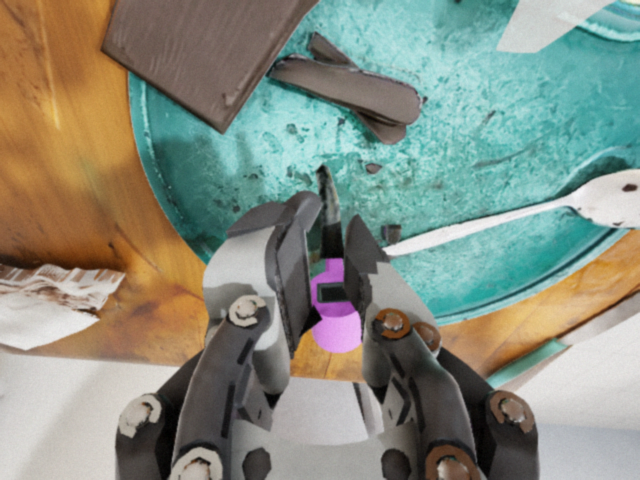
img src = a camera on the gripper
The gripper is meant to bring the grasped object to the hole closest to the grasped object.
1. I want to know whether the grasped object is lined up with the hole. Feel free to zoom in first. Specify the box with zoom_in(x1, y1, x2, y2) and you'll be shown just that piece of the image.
zoom_in(240, 170, 440, 370)
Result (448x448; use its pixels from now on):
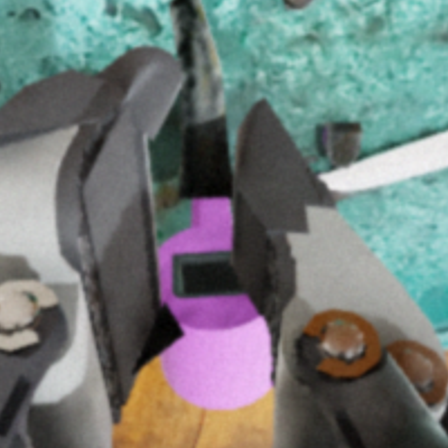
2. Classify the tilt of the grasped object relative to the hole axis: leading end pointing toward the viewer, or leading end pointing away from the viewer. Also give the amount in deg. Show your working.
If it were straight, the grasped object would be seen about 46° from end-on
It's seen about 57° from end-on
Its tail end leans 57 - 46 = 11° away from the viewer, so its leading end points toward the viewer
Answer: 11 deg toward
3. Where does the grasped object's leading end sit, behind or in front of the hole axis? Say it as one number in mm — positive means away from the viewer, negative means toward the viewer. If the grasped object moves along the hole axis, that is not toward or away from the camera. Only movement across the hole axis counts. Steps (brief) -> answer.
Leading end at (206, 194), hole at (214, 273)
Gap along the axis ≈ 27.4 mm
Pushed straight in, it lands at (214, 286)
Its miss has a component of 13.0 px toward the viewer
Scale that way ≈ 3.67 px/mm
Offset = 13.0 / 3.67 = 3.5 mm
Answer: -3.5
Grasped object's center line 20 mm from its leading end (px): (198, 99)
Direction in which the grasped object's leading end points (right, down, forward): [0.09, 0.86, 0.50]
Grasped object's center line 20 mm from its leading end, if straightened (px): (199, 110)
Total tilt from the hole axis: 11 deg
